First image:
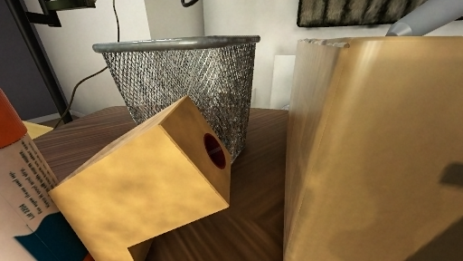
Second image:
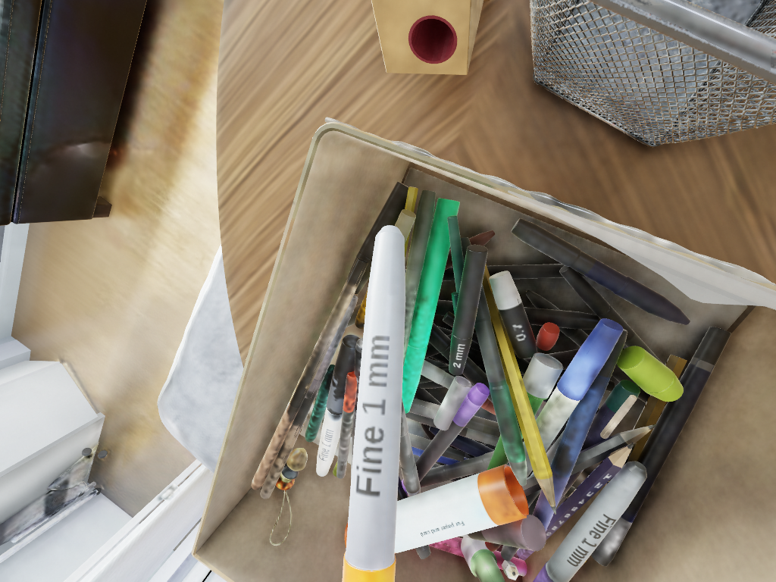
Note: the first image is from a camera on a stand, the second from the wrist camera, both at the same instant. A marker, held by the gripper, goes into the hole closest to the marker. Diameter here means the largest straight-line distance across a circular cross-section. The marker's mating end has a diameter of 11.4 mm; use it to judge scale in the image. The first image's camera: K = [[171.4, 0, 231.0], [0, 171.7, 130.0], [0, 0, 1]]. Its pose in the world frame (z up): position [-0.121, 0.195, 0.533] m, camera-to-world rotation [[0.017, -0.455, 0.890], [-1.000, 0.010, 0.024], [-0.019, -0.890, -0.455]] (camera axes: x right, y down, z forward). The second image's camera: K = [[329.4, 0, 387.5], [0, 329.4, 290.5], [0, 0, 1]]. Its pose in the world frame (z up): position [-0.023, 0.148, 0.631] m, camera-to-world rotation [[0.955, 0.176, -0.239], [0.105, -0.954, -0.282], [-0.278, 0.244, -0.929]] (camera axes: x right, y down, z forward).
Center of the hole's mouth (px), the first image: (215, 150)

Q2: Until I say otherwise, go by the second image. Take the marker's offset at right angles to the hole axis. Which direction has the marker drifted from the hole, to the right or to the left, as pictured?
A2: It has drifted to the right.

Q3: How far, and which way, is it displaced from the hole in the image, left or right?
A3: 1.8 mm right

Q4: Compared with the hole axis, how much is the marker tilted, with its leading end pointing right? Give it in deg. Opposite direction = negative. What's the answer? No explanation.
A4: -10

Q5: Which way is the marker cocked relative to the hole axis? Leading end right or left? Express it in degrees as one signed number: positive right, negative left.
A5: -10
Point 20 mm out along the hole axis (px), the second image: (421, 84)

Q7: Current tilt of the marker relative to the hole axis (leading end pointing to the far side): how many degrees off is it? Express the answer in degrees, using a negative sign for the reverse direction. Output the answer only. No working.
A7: 1
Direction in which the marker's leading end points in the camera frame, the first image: [-0.86, 0.50, 0.08]
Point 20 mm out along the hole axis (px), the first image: (253, 131)
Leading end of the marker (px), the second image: (390, 228)
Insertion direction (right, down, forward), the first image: [-0.86, 0.45, 0.25]
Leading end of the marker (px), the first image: (391, 38)
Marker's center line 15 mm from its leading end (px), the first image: (430, 15)
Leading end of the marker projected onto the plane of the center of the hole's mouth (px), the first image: (209, 136)
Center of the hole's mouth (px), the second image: (432, 41)
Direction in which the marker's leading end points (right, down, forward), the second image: [0.06, -0.97, 0.23]
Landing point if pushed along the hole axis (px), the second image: (441, 24)

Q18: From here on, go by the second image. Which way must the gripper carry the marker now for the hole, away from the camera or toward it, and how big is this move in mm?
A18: Away from the camera, 7.1 mm.

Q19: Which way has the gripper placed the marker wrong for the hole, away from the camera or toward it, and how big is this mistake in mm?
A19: Toward the camera, 7.1 mm.

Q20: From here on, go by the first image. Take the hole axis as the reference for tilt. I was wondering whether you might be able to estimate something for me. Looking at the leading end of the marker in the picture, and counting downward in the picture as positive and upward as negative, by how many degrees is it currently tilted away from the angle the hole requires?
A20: +3°

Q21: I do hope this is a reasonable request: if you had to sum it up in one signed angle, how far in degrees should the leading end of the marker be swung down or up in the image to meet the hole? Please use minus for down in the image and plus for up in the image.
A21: +3°
